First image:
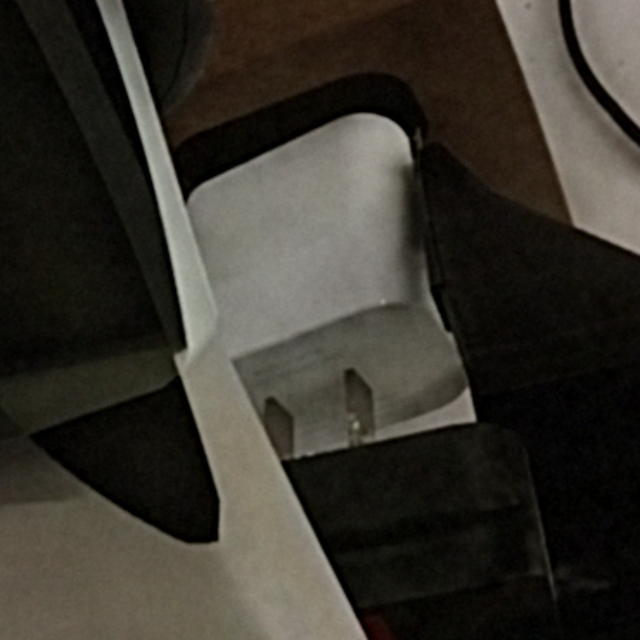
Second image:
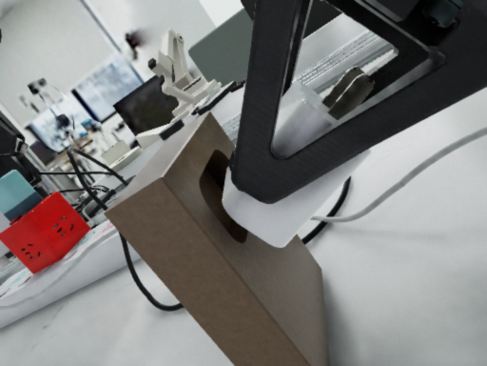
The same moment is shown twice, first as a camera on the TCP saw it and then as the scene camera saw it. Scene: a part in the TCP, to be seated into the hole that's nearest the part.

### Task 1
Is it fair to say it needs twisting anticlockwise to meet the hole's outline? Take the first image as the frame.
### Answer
No
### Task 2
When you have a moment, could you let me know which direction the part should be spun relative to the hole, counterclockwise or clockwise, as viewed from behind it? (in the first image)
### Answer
Clockwise
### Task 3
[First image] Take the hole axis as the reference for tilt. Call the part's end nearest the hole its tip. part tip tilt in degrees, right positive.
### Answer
4
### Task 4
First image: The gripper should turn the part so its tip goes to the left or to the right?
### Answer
So the tip goes to the left.
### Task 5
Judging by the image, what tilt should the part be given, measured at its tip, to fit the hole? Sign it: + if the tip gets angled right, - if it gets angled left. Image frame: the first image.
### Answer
-4°
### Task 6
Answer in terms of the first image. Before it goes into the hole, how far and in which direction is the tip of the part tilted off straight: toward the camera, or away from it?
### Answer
19° away from the camera
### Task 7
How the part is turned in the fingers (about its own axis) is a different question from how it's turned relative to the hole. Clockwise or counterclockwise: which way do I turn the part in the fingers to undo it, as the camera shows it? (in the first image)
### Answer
clockwise
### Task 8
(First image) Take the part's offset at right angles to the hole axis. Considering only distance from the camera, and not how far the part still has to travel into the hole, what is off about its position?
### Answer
It is too far from the camera
